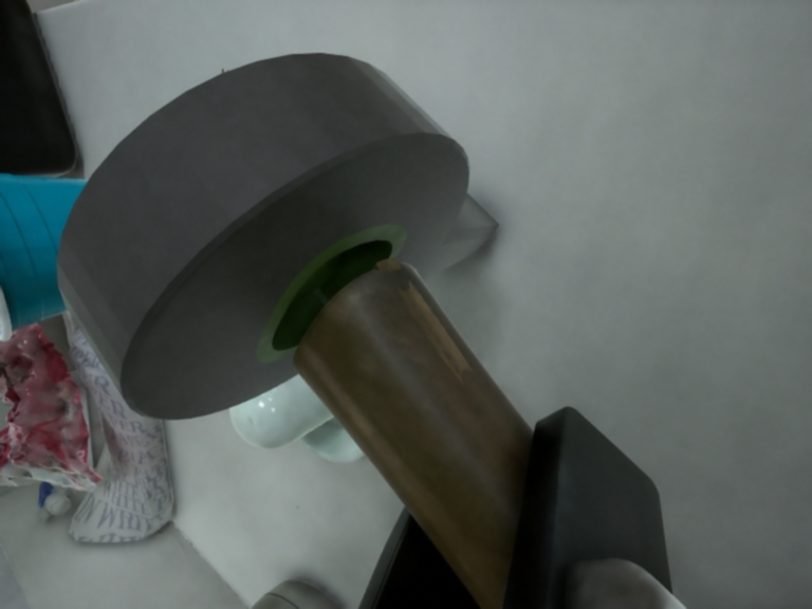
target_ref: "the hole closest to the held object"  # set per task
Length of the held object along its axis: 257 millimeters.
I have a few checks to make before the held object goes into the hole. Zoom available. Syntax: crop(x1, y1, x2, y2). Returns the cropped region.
crop(190, 150, 620, 580)
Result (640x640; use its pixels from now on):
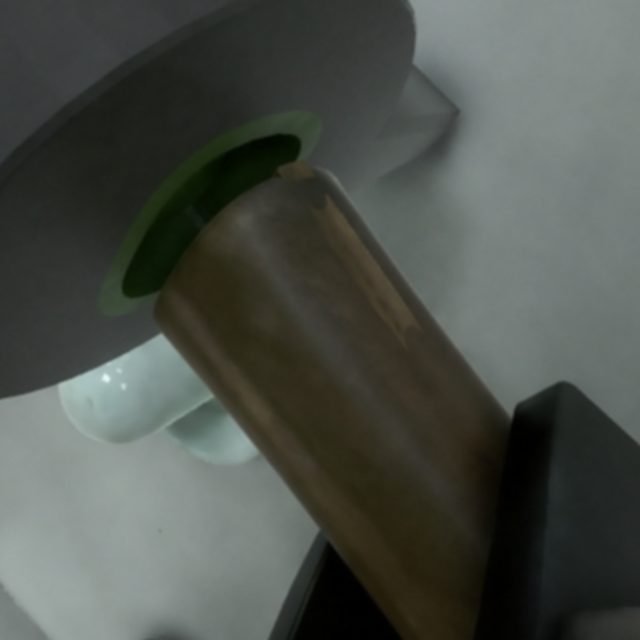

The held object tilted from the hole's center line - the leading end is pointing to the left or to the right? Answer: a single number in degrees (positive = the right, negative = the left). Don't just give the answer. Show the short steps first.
Leading end at [234, 239]
30 mm back along its center line: [369, 406]
If it were straight, that would be at [372, 403]
The difference has a component of 4.1 px to the left
At about 7.51 px/mm, that's 4.1 / 7.51 = 0.5 mm
Its rear end leans asin(0.5 / 30) = 1° that way, so its leading end points to the right
So: 1

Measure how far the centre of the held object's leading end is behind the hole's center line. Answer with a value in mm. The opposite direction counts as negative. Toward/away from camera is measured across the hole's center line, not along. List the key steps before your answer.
Leading end at [234, 239], hole at [213, 220]
Gap along the axis ≈ 5.3 mm
Pushed straight in, it lands at [212, 212]
Its miss has a component of 6.9 px toward the viewer
Scale that way ≈ 2.29 px/mm
Offset = 6.9 / 2.29 = 3.0 mm
So: -3.0
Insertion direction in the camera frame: [-0.65, -0.74, 0.21]
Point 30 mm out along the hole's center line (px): [342, 375]
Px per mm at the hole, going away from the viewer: 2.2
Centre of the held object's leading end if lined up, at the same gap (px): [235, 246]
